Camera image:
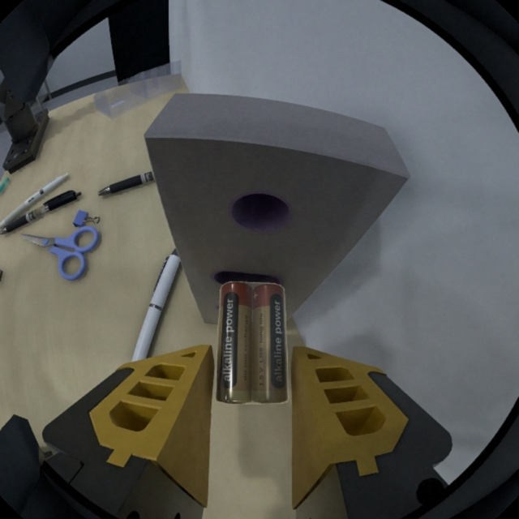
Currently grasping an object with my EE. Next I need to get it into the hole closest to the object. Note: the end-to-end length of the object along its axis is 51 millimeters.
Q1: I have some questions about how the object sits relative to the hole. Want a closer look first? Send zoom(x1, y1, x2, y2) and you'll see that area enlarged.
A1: zoom(150, 250, 370, 470)
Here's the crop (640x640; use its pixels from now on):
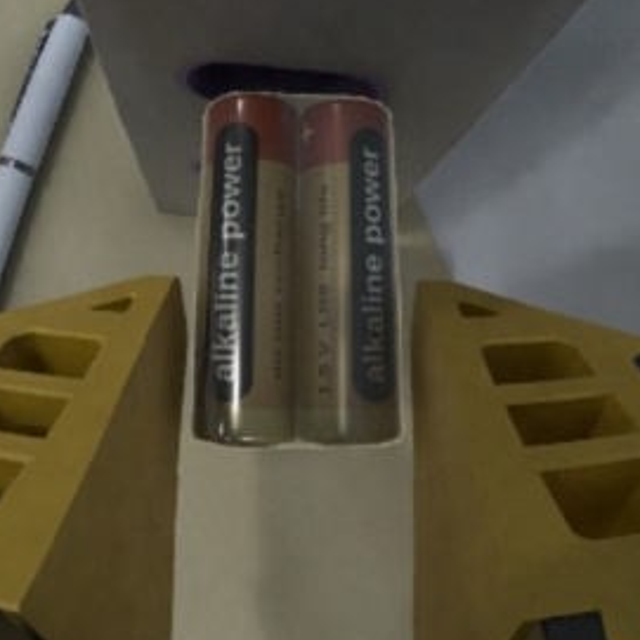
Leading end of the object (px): (300, 105)
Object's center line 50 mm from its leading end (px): (298, 442)
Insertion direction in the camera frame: [0.06, -0.88, 0.47]
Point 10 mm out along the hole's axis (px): (277, 149)
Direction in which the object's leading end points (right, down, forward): [0.00, -0.87, 0.49]
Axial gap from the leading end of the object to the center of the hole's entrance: 4 mm
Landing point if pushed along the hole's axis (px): (301, 82)
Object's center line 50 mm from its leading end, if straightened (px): (277, 441)
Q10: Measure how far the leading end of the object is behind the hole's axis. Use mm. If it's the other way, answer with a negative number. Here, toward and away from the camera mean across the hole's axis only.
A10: -4
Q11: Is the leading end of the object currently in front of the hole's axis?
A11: Yes
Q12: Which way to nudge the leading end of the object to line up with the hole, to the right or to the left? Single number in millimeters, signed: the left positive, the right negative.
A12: 3
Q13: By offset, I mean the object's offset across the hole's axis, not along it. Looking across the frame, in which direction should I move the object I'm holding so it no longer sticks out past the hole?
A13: To the left.
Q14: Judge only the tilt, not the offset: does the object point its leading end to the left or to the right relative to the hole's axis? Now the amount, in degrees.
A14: Left, 3.3°
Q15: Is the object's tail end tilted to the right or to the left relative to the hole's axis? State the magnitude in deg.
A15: Right, 3.3°
